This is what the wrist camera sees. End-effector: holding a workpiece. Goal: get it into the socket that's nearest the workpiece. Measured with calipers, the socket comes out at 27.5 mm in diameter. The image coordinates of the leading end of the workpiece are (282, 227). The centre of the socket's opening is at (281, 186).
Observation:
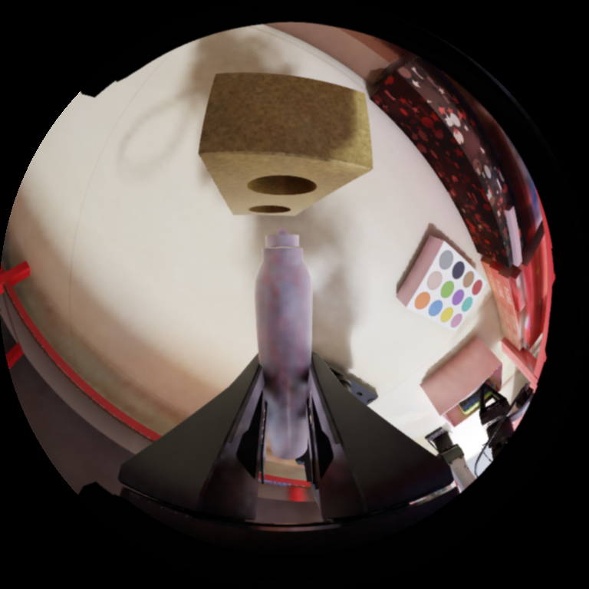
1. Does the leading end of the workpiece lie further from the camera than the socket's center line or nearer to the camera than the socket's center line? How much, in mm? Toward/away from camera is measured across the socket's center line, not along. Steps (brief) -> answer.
Leading end at (282, 227), socket at (281, 186)
Gap along the axis ≈ 16.8 mm
Pushed straight in, it lands at (283, 185)
Its miss has a component of 1.2 px nearer to the camera
Scale that way ≈ 0.72 px/mm
Offset = 1.2 / 0.72 = 1.7 mm
=> Nearer, 1.7 mm
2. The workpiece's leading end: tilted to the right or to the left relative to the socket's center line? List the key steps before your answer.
Leading end at (282, 227)
50 mm back along its center line: (284, 348)
If it were straight, that would be at (281, 347)
The difference has a component of 3.4 px to the right
At about 2.32 px/mm, that's 3.4 / 2.32 = 1.5 mm
Its back end leans asin(1.5 / 50) = 2° that way, so its leading end points to the left
=> Left
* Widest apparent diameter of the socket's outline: 70 px
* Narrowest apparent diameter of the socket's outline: 20 px
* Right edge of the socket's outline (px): (316, 188)
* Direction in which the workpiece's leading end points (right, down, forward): [-0.01, -0.98, -0.22]
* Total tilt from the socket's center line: 2 deg
